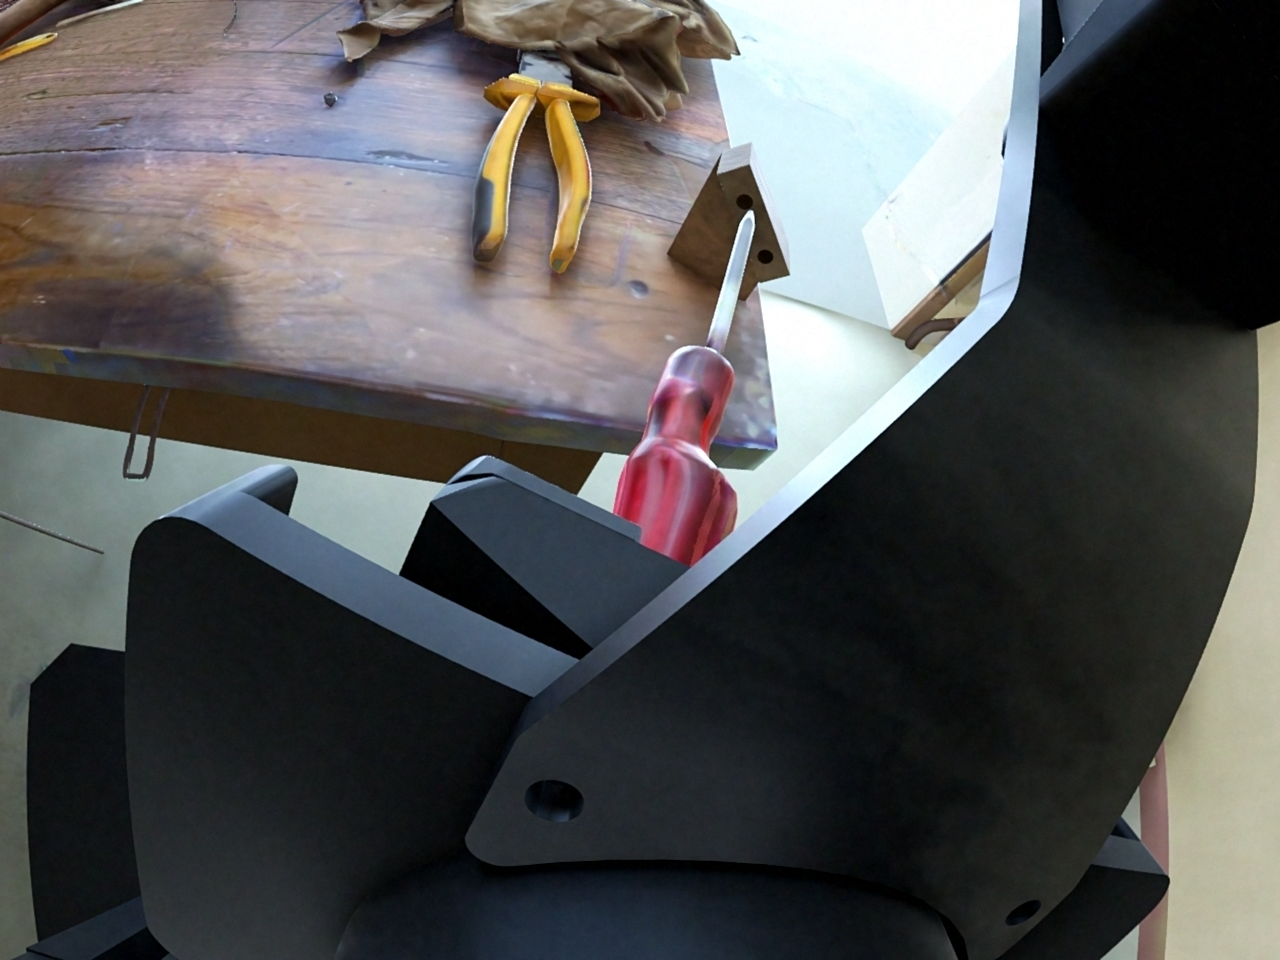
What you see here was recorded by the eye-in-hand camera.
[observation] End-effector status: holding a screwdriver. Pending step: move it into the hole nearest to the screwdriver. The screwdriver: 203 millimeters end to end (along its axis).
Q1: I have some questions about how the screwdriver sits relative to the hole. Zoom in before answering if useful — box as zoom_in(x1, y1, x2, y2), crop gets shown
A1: zoom_in(700, 160, 800, 260)
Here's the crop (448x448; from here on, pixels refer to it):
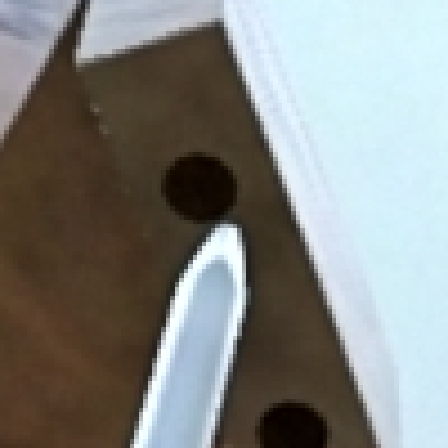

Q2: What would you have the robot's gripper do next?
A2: Tilt the screwdriver's back end 6° right and 8° towards the camera, pivoting on its leading end. Move the screwdriver 2.8 mm left and 2.6 mm towards the camera. Then push it straight in.
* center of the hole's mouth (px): (200, 188)
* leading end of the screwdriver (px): (227, 236)
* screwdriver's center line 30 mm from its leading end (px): (177, 401)
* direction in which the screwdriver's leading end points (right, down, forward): [0.27, -0.77, 0.59]
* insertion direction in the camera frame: [0.17, -0.69, 0.70]
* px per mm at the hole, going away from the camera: 10.2
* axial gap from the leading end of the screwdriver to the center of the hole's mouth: 4.7 mm
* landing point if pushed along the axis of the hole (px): (229, 218)
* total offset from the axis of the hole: 3.8 mm
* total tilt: 9°
